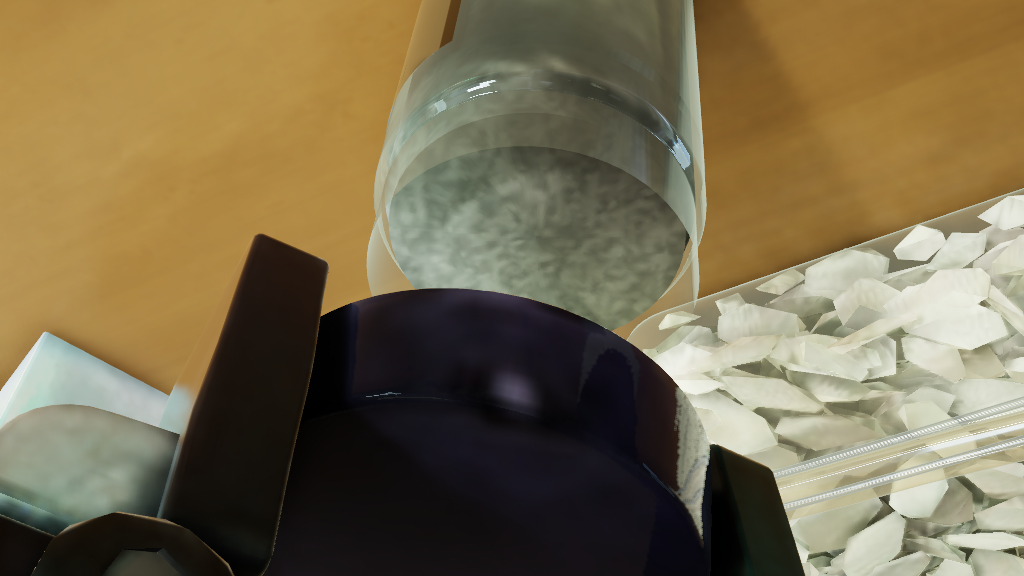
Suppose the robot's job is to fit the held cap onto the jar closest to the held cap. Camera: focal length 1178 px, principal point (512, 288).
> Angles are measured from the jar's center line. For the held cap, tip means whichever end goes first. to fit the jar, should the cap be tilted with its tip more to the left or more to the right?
left
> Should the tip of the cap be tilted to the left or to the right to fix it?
The tip should be tilted to the left.
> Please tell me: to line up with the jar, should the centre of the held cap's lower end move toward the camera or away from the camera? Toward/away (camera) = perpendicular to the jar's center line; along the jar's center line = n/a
away
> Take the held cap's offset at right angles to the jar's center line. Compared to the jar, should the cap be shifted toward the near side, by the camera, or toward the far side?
Toward the far side, 3.5 mm.
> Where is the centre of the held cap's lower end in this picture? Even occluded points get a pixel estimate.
(479, 459)
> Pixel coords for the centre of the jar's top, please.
(536, 238)
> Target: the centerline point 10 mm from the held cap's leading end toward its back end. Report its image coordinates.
(462, 543)
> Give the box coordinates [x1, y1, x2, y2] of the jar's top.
[387, 111, 686, 343]
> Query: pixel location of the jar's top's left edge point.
(387, 221)
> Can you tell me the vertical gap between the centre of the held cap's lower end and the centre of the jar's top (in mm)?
38.5 mm
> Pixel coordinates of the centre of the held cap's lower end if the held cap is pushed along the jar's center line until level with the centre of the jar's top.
(510, 212)
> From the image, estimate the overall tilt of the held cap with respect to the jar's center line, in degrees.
3.1°
